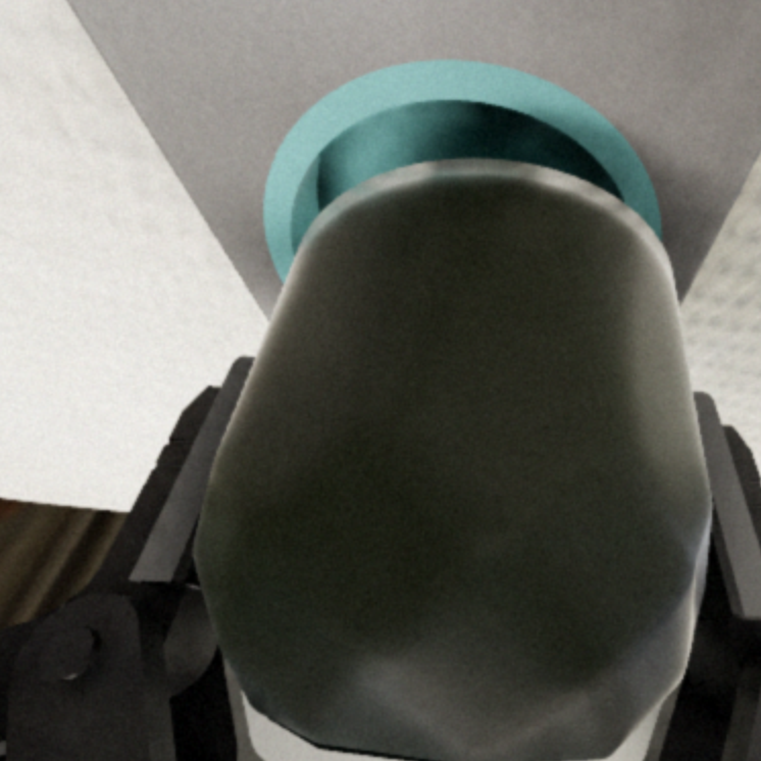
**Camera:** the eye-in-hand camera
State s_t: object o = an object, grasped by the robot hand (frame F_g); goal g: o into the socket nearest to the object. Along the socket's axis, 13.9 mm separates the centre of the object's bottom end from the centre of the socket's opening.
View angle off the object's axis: 53°
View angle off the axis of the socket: 42°
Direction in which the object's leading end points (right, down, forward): [0.07, -0.86, 0.50]
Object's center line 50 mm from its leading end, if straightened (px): (463, 581)
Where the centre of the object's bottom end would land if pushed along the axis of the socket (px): (486, 285)
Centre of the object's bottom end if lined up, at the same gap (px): (458, 329)
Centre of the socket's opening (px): (463, 286)
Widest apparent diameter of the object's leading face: 378 px
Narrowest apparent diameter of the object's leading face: 250 px
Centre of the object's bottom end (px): (482, 328)

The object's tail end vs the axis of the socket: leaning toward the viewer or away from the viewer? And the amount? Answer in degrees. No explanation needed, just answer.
Away, 5°

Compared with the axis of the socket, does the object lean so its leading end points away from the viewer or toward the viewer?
Toward
